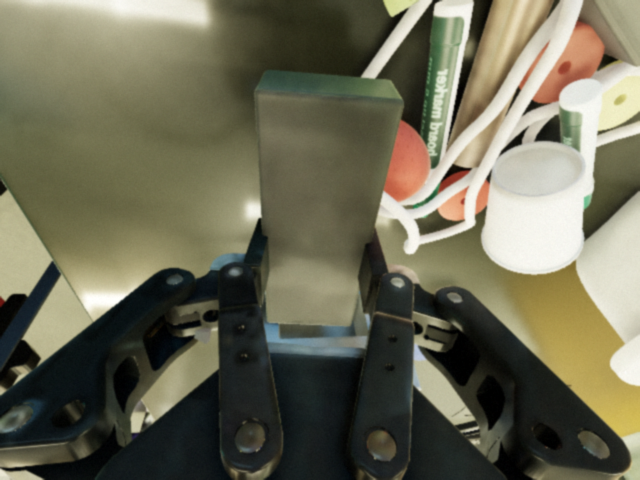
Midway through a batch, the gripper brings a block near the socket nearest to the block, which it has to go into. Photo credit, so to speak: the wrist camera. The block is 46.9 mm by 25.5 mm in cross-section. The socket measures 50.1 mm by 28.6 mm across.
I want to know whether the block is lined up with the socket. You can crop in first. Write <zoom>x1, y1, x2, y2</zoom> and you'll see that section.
<zoom>200, 40, 550, 390</zoom>
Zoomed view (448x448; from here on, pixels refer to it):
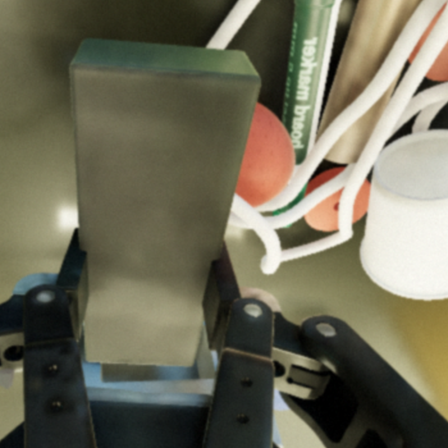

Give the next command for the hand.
Tilt the block's rear end 4.1 deg toward the viewer, pivoting on its leading end. Roll it 4.8 deg anticlockwise, as seen from its rear end. Shift the block 7.7 mm to the right and 3.2 mm toward the viewer. Then slide it straight in.

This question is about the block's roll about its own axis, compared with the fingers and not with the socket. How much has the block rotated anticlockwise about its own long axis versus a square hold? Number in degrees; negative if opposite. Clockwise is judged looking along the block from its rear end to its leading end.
0.7

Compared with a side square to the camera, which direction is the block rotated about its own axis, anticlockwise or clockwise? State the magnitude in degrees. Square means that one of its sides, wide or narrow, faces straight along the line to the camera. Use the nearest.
2.7 deg anticlockwise

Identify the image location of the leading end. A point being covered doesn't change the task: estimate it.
[140, 341]

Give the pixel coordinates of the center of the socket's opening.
[156, 351]

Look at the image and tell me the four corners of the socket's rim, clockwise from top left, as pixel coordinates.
[101, 326], [205, 324], [216, 378], [100, 382]

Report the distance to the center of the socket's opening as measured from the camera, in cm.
18.9 cm

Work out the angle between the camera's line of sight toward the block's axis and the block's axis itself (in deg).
37.5

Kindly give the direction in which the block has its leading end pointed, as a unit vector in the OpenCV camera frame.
[-0.08, 0.76, 0.65]

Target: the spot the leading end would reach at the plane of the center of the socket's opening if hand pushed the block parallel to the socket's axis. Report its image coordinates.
[140, 343]

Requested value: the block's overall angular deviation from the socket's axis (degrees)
4.1

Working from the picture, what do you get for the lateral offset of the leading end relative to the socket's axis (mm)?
8.4
